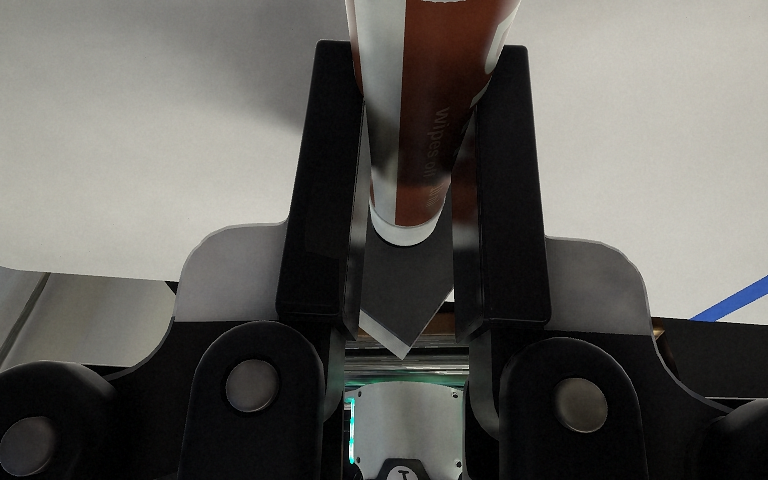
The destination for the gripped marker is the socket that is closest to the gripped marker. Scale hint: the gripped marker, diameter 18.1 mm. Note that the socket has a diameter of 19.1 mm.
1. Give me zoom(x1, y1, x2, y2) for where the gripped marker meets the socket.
zoom(230, 20, 530, 320)
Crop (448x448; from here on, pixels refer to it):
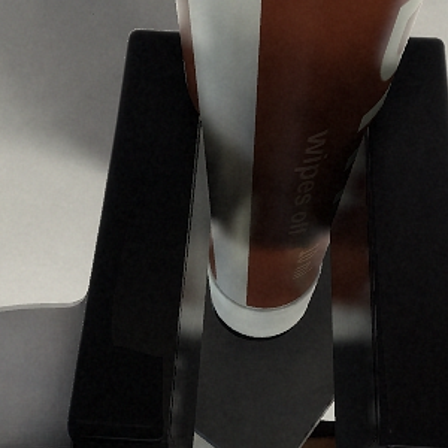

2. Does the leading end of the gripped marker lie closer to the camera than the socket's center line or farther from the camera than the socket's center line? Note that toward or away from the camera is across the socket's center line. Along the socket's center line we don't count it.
Closer

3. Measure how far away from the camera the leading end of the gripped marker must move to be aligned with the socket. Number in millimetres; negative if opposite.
3.6

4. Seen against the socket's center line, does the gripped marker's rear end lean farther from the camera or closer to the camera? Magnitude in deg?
Closer, 6.2 degrees

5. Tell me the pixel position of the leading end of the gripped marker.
(260, 289)

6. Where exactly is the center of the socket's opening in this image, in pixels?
(258, 296)

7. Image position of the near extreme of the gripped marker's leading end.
(255, 337)

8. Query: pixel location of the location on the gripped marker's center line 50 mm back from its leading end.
(277, 145)

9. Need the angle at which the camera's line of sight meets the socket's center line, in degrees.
23.1 degrees

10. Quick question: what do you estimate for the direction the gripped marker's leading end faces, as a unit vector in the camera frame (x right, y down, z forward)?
[0.01, 0.24, 0.97]

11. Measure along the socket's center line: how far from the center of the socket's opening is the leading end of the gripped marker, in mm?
11.7 mm

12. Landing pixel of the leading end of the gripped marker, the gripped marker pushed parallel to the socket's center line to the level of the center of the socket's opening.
(257, 313)

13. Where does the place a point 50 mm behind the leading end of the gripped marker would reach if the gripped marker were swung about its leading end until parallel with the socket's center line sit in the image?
(281, 101)

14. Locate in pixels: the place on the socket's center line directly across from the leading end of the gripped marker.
(260, 271)
